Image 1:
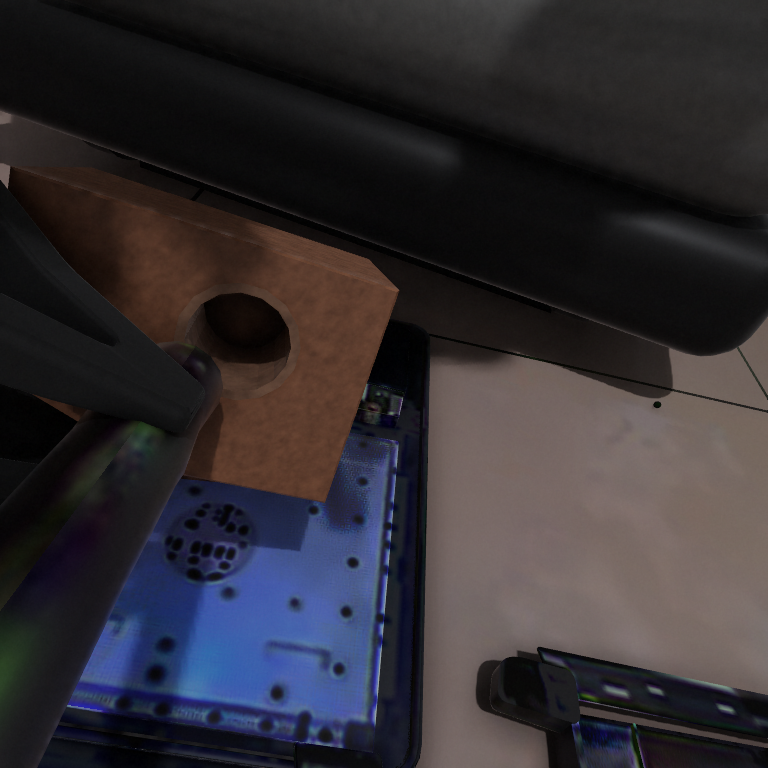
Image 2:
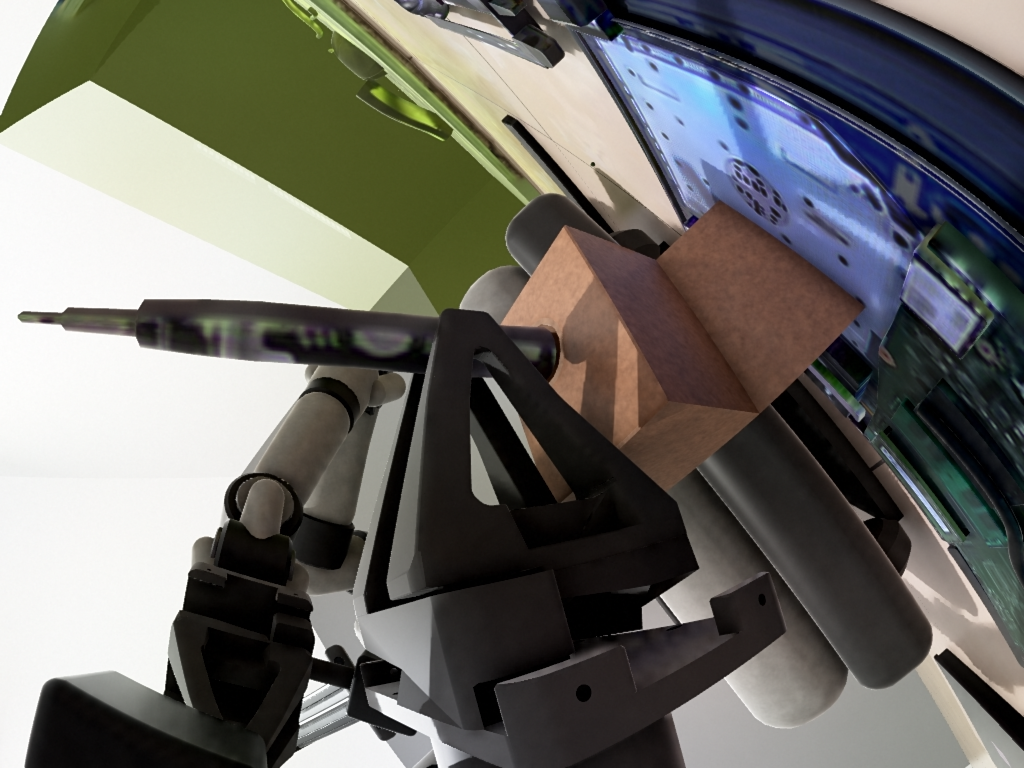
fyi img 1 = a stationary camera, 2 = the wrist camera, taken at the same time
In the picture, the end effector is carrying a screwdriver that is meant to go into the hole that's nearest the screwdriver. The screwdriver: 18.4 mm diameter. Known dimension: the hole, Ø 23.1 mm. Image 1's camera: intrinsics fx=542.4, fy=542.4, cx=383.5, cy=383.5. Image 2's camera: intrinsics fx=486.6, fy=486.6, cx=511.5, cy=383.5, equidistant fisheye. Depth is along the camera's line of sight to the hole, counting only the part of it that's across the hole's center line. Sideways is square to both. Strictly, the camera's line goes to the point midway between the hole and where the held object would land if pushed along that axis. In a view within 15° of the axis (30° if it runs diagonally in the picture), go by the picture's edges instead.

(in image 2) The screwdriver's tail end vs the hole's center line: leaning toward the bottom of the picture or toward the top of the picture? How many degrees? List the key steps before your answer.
Leading end at (542, 355)
50 mm back along its center line: (392, 342)
If it were straight, that would be at (393, 331)
The difference has a component of 11.1 px toward the bottom of the picture
At about 3.65 px/mm, that's 11.1 / 3.65 = 3.0 mm
Its tail end leans asin(3.0 / 50) = 3° that way, so its leading end points toward the top of the picture
So: 3° down
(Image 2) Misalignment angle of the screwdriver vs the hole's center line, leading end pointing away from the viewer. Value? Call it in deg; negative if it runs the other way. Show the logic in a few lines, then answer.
If it were straight, the screwdriver would be seen about 56° from end-on
It's seen about 55° from end-on
Its tail end leans 56 - 55 = 1° toward the viewer, so its leading end points away from the viewer
So: 1
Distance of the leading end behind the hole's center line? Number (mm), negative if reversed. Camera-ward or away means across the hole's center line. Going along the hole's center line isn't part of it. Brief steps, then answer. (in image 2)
Image 2: leading end at (542, 355), hole at (540, 356)
Image 1: leading end at (178, 382), hole at (238, 343)
Let g be the gap along the axis, d the offset away from image 2's camera, and s the offset downward in image 2
s ≈ -0.2 mm
In image 2 it looks -0.7 mm out along the axis: 0.83 g + 0.56 d = -0.7
In image 1 it looks 11.0 mm out along the axis: 0.3 g - 0.63 d - 0.72 s = 11.0
Solving: g = 8.2 mm, d = -13.3 mm
So: -13.3
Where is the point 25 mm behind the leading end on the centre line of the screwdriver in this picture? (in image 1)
(146, 427)
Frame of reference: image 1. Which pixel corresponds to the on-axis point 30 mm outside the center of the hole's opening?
(226, 393)
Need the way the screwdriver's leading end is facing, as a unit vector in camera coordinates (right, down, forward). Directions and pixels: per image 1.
[-0.14, -0.31, 0.94]
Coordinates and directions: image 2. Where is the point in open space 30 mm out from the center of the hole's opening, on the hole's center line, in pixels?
(464, 343)
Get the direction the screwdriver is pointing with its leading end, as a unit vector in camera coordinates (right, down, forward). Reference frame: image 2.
[0.85, 0.05, 0.53]
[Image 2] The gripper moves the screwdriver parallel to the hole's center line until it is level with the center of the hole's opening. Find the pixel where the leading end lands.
(562, 359)
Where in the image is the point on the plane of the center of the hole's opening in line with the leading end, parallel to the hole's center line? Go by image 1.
(185, 369)
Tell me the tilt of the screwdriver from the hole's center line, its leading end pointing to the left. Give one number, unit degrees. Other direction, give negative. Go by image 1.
-3
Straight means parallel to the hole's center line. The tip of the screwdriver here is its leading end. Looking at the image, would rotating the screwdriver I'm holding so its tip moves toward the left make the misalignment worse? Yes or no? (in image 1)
No
